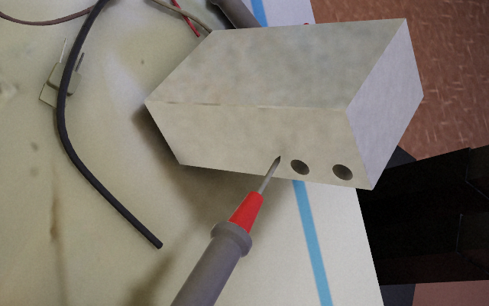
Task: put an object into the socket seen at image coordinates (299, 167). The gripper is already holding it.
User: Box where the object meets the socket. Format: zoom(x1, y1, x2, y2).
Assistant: zoom(230, 100, 340, 210)
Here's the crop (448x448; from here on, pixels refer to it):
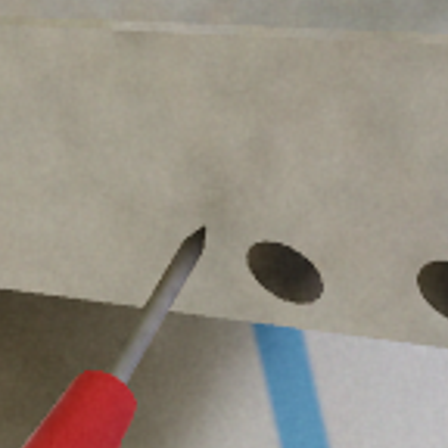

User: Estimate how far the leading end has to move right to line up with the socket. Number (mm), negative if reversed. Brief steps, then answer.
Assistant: Leading end at (206, 224), socket at (284, 272)
Gap along the axis ≈ 0.1 mm
Pushed straight in, it lands at (206, 223)
Its miss has a component of 92.3 px left
Scale that way ≈ 11.43 px/mm
Offset = 92.3 / 11.43 = 8.1 mm
Answer: 8.1

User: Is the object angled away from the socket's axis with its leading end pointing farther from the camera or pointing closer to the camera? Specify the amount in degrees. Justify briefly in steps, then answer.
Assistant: If it were straight, the object would be seen about 55° from end-on
It's seen about 47° from end-on
Its tail end leans 55 - 47 = 8° closer to the camera, so its leading end points farther from the camera
Answer: farther, 8°

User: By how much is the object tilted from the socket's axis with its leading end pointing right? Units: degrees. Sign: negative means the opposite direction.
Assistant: -3

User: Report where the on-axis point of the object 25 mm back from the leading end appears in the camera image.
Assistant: (90, 418)

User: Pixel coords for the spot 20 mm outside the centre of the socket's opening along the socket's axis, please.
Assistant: (175, 436)

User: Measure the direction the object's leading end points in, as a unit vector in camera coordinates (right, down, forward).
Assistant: [0.42, -0.63, 0.66]

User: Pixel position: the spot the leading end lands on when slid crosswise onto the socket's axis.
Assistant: (284, 273)

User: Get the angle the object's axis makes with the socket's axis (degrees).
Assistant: 8°
